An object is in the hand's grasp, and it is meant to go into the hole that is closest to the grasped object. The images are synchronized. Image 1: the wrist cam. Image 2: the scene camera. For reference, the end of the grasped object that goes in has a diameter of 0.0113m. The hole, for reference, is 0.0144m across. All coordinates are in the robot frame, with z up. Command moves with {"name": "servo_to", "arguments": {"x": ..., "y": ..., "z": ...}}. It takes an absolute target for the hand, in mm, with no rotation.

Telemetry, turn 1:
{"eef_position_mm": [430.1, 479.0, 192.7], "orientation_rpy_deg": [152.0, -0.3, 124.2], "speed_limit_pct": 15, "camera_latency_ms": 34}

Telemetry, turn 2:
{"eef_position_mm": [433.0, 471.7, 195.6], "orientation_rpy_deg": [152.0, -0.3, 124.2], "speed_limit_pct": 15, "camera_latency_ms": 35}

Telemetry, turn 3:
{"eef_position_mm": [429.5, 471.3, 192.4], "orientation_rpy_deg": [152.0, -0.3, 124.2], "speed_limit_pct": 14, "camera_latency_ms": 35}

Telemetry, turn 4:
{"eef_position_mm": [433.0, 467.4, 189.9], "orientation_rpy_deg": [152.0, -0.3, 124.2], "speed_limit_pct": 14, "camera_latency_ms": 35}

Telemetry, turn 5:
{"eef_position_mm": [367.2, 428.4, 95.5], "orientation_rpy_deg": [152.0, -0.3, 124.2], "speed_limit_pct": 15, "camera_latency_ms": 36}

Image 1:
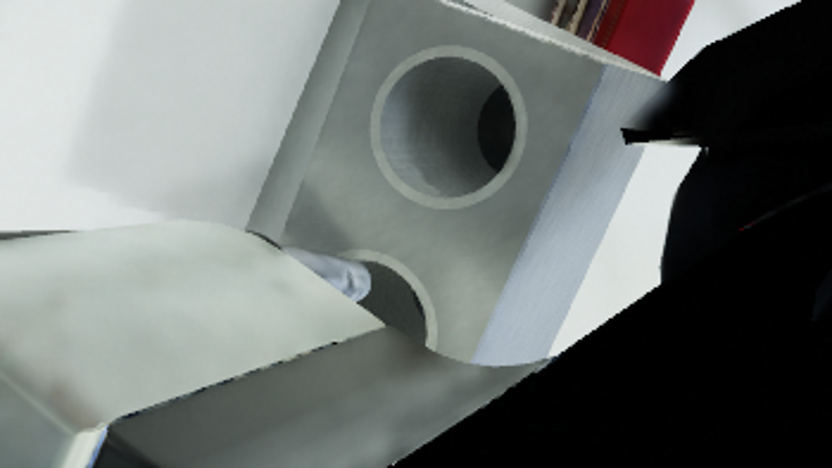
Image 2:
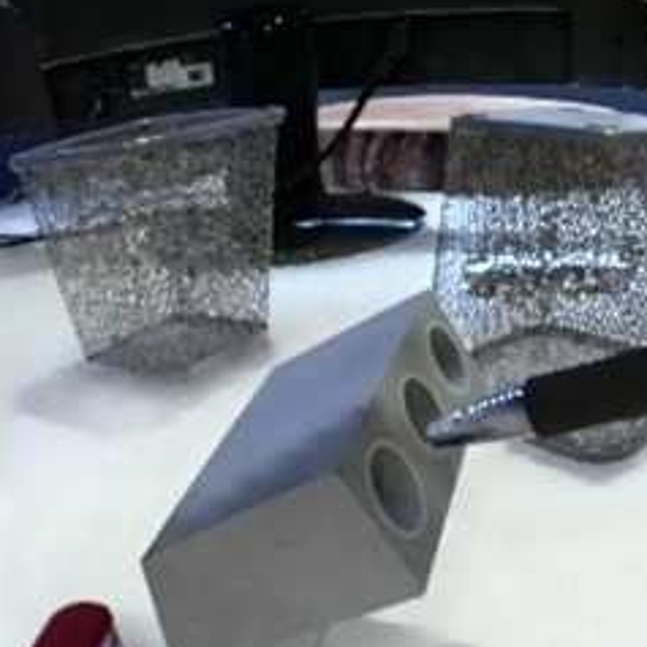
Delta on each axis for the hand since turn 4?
[-65.8, -39.0, -94.4]
